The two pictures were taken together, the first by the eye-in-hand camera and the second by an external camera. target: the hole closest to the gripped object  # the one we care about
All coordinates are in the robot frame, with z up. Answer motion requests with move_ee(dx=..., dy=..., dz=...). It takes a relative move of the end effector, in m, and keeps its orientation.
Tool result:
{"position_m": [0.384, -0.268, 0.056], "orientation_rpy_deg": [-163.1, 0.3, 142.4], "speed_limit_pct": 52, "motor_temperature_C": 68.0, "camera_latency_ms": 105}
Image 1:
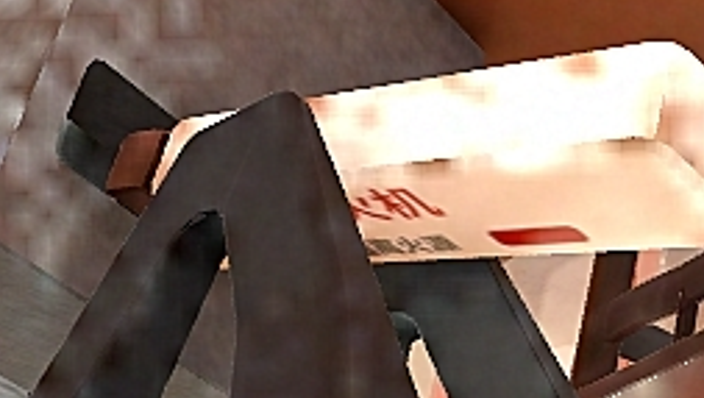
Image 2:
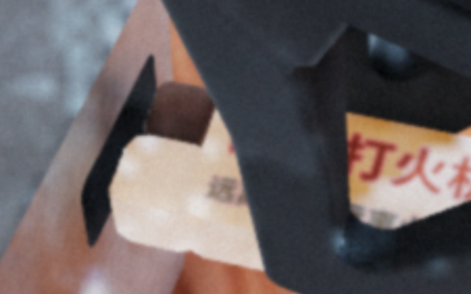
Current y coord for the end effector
-0.268
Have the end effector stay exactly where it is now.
move_ee(dx=0.000, dy=0.000, dz=0.000)
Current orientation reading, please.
[-163.1, 0.3, 142.4]
